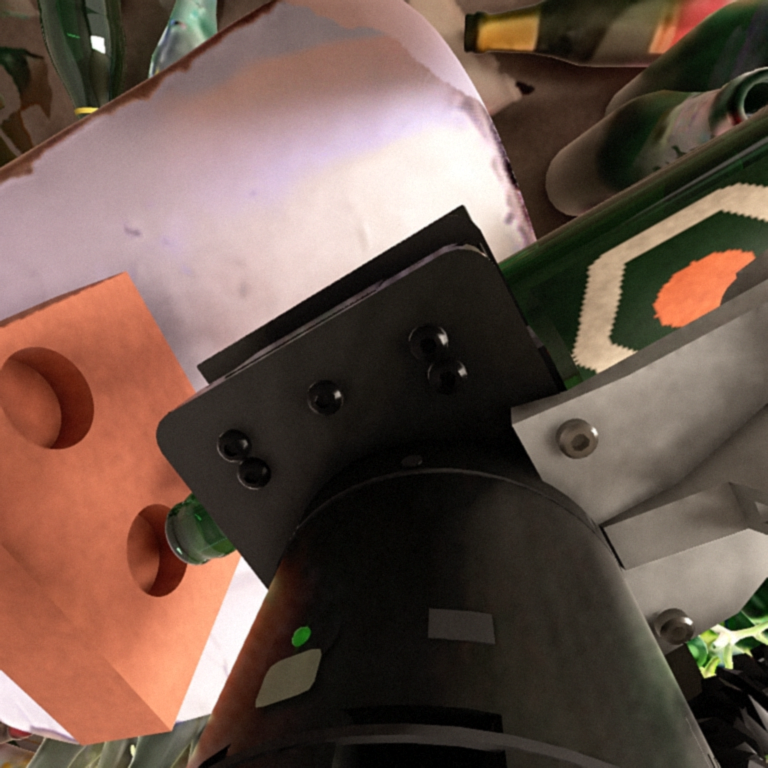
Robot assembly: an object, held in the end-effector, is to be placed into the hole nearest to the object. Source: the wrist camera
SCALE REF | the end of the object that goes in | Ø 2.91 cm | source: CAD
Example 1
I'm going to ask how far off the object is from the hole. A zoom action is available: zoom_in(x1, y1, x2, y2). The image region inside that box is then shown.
zoom_in(80, 430, 270, 620)
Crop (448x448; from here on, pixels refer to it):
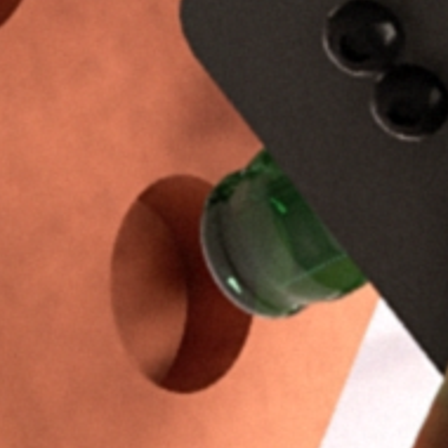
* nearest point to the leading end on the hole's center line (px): (218, 273)
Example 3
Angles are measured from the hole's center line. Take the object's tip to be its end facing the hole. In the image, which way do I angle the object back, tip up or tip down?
Tip up
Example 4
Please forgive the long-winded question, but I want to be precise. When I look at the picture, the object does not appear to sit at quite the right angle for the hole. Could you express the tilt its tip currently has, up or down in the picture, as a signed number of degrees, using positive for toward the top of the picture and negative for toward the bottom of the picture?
-13.2°
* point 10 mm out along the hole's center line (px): (242, 267)
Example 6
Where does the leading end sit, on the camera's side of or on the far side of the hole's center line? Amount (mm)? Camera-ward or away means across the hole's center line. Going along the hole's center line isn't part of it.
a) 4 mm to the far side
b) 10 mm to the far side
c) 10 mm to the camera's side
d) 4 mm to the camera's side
b
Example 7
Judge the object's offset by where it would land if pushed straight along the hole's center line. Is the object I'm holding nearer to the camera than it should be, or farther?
It's farther than it should be.
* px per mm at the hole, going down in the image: 6.3
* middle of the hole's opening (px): (189, 280)
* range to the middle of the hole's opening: 21.4 cm
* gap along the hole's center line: 6 mm
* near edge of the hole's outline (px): (110, 300)
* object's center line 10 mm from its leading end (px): (300, 223)
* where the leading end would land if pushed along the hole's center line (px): (225, 255)
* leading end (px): (253, 249)
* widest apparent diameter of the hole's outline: 219 px
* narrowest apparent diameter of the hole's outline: 146 px
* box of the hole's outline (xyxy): [109, 174, 256, 393]
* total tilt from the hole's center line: 13.2°
